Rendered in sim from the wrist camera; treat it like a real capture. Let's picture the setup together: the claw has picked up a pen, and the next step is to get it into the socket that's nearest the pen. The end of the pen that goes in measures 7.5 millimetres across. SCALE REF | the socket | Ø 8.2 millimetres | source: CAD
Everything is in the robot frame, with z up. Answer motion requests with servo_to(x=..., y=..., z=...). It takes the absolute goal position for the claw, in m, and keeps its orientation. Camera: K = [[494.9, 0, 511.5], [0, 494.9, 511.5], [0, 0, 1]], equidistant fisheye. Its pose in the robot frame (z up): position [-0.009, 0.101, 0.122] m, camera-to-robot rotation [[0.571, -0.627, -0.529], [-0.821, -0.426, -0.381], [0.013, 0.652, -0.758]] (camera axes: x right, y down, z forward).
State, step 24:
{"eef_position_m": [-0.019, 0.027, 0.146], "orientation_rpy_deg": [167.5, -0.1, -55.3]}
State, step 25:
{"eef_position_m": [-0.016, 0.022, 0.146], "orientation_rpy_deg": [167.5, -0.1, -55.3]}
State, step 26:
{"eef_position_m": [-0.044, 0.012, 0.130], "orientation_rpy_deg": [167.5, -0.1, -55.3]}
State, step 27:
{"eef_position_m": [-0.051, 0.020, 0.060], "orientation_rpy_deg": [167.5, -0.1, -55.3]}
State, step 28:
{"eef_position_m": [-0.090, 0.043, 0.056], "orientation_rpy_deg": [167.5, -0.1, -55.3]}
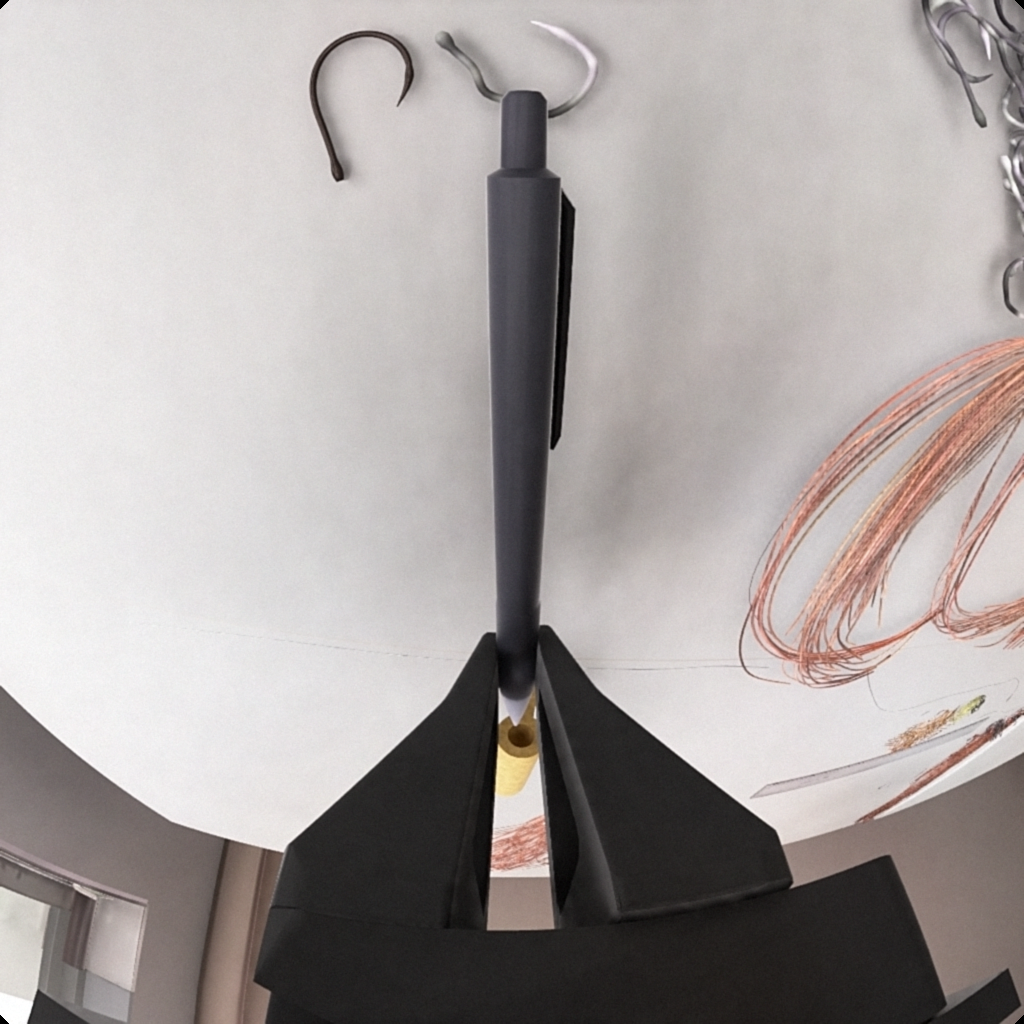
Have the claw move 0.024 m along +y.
servo_to(x=-0.090, y=0.067, z=0.056)
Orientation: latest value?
[167.5, -0.1, -55.3]
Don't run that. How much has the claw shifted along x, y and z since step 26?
[-0.046, 0.031, -0.074]
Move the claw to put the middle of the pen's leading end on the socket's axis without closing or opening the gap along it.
servo_to(x=-0.089, y=0.040, z=0.056)
